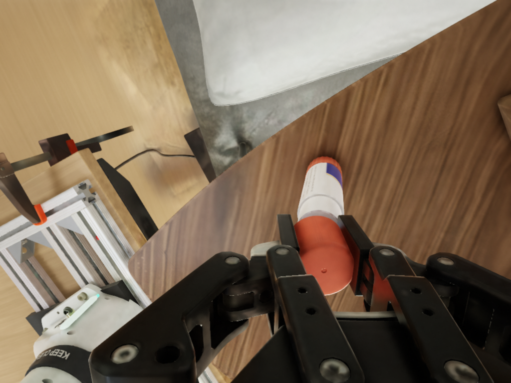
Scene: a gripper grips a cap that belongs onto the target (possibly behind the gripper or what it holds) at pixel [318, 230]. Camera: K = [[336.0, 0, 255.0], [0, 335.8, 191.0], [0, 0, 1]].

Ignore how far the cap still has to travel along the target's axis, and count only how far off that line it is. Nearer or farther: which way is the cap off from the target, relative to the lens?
Farther

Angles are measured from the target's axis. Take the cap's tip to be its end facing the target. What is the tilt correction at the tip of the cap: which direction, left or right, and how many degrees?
Right, 11°

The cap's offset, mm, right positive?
-1.5 mm

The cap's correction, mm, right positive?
1.5 mm
